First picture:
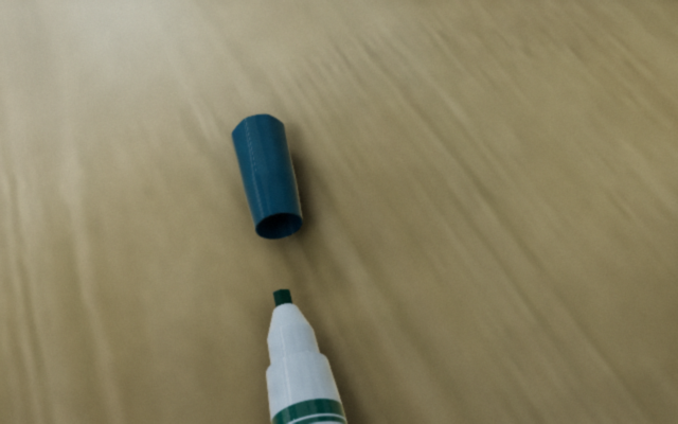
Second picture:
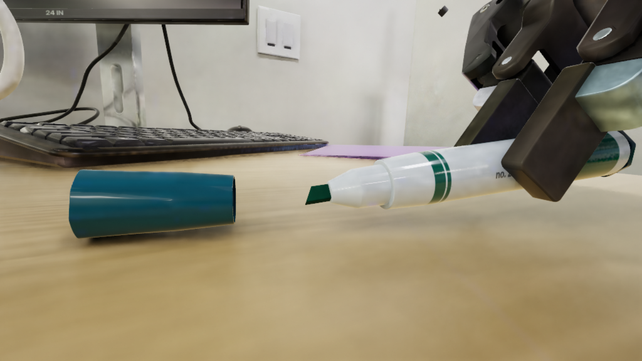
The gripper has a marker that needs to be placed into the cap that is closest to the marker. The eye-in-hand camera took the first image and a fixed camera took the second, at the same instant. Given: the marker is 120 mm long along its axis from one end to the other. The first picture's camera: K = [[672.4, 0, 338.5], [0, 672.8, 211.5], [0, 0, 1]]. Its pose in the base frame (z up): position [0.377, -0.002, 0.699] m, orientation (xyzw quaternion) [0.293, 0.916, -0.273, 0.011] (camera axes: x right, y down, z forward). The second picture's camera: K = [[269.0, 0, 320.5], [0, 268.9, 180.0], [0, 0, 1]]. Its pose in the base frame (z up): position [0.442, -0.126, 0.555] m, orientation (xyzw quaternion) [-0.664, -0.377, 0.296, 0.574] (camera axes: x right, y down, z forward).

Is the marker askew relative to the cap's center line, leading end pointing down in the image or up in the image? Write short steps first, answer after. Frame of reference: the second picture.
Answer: Leading end at (304, 199)
50 mm back along its center line: (452, 176)
If it were straight, that would be at (452, 195)
The difference has a component of 18.5 px up in the image
At about 3.02 px/mm, that's 18.5 / 3.02 = 6.1 mm
Its tail end leans asin(6.1 / 50) = 7° that way, so its leading end points down in the image
So: Down
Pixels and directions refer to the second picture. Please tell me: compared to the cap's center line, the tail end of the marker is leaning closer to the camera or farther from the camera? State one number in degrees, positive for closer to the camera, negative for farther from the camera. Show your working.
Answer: Leading end at (304, 199)
50 mm back along its center line: (452, 176)
If it were straight, that would be at (452, 195)
The difference has a component of 1.5 px closer to the camera
At about 2.16 px/mm, that's 1.5 / 2.16 = 0.7 mm
Its tail end leans asin(0.7 / 50) = 1° that way, so its leading end points farther from the camera
So: 1
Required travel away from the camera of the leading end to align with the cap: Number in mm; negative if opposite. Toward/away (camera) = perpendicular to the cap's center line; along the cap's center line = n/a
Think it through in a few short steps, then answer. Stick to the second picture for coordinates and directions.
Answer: The second picture: leading end at (304, 199), cap at (234, 199)
The first picture: leading end at (279, 288), cap at (279, 226)
Let g be the gap along the axis, d the offset away from the second picture's camera, and s the offset downward in the second picture
s ≈ 0.5 mm
In the second picture it looks 19.2 mm out along the axis: 1.0 g + 0.07 d = 19.2
In the first picture it looks -3.7 mm across the axis (right is positive): 1.0 d - 0.1 s = -3.7
Solving: g = 19.5 mm, d = -3.6 mm
So: 3.6
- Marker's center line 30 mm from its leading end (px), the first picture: (300, 389)
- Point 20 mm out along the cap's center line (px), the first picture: (293, 287)
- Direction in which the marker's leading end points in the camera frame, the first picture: [-0.23, -0.74, 0.63]
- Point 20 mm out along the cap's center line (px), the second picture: (304, 197)
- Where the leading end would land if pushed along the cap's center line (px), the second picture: (233, 201)
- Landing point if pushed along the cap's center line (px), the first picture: (266, 229)
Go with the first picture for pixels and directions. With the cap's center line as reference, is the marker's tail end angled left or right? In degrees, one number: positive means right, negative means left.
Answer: 0
